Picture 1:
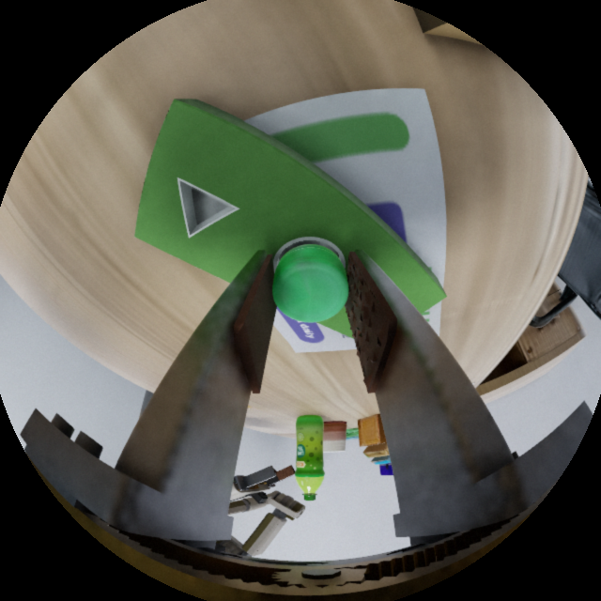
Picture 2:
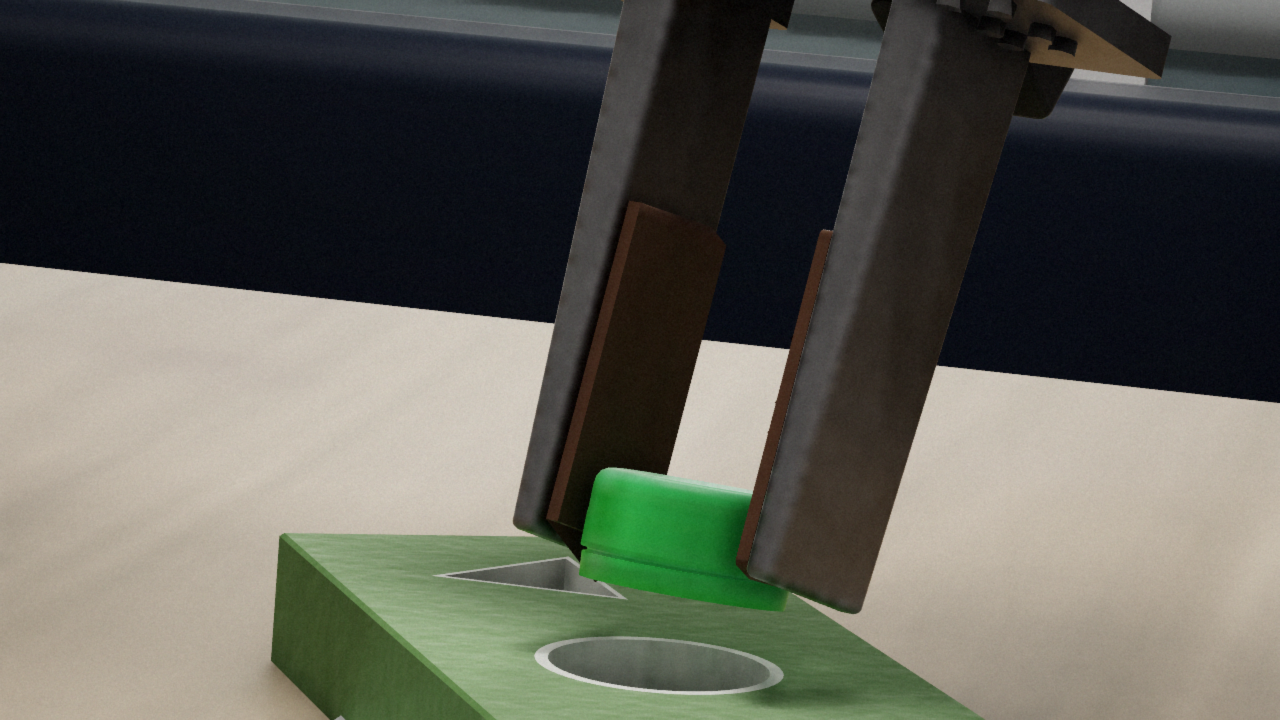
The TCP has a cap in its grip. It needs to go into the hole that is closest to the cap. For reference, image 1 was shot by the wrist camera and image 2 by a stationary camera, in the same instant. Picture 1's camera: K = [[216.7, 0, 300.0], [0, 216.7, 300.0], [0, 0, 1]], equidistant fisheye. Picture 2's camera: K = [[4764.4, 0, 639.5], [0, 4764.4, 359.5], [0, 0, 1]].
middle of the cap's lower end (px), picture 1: (310, 275)
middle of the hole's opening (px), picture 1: (309, 267)
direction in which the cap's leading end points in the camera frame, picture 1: [0.02, -0.62, 0.79]
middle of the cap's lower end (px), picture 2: (681, 592)
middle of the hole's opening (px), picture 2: (659, 664)
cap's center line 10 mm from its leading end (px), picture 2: (694, 521)
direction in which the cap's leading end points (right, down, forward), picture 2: [-0.17, 0.98, 0.00]
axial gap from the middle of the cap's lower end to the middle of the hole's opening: 9.8 mm
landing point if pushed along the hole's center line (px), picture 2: (676, 661)
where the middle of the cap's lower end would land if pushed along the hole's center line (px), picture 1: (309, 261)
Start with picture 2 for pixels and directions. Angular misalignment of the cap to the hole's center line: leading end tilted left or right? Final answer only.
left
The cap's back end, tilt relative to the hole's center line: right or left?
right
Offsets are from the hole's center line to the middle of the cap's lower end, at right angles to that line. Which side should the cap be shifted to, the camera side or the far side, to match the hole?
The camera side, 3.2 mm.
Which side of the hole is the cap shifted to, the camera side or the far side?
The far side, 3.2 mm.
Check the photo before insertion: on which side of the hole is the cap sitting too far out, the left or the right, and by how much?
The right, 2.3 mm
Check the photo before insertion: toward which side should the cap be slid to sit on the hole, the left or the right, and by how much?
The left, 2.3 mm
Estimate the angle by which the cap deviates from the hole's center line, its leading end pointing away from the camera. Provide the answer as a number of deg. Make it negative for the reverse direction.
-9
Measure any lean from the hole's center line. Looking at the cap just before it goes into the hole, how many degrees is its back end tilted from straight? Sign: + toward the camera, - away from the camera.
-9°
